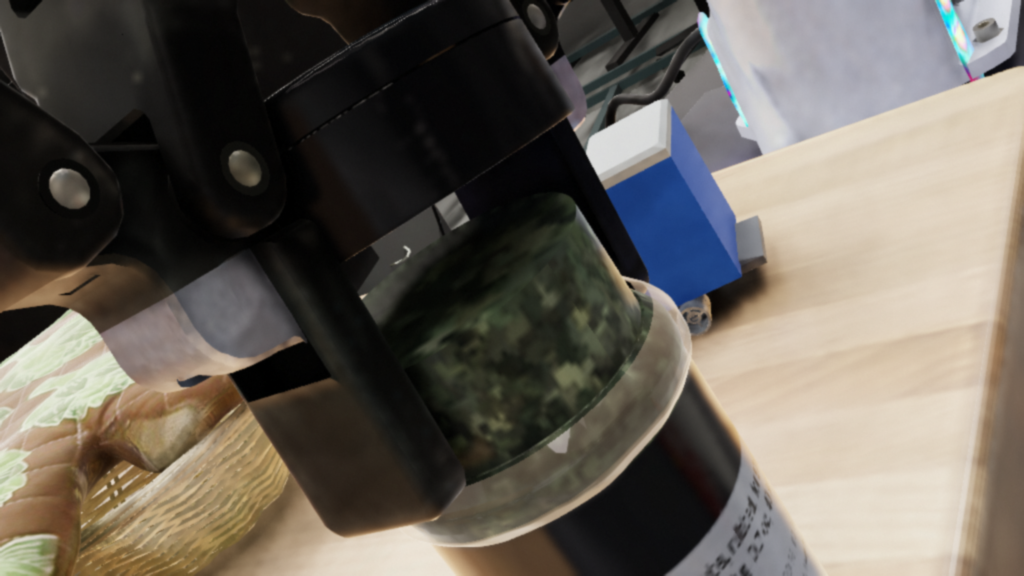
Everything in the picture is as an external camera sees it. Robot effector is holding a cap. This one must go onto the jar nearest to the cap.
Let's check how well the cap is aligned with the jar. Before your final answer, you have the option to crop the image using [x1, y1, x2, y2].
[140, 0, 630, 490]
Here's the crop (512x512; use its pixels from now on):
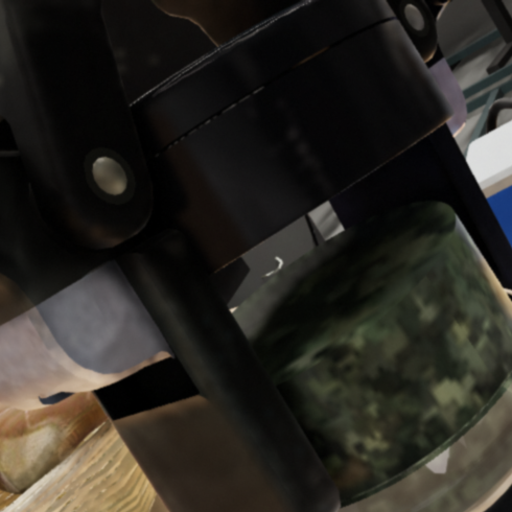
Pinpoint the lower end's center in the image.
(289, 219)
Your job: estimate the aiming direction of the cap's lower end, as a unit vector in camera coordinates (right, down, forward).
[0.53, 0.84, 0.13]
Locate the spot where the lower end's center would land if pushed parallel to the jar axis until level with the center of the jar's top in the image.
(332, 279)
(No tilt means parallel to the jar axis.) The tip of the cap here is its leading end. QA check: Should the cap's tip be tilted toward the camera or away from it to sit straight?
The tip should be tilted 12.2° away from the camera.
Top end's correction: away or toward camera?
toward
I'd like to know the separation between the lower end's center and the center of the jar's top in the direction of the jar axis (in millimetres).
9.8
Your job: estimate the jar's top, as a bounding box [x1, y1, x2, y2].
[184, 201, 455, 403]
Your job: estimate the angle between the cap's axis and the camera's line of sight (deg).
88.9
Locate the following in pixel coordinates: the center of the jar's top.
(317, 296)
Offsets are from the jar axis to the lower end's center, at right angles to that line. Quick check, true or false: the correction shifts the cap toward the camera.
True
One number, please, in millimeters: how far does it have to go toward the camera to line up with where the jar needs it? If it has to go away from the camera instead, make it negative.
+2.3 mm
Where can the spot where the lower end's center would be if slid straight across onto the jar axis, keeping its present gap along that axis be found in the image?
(274, 235)
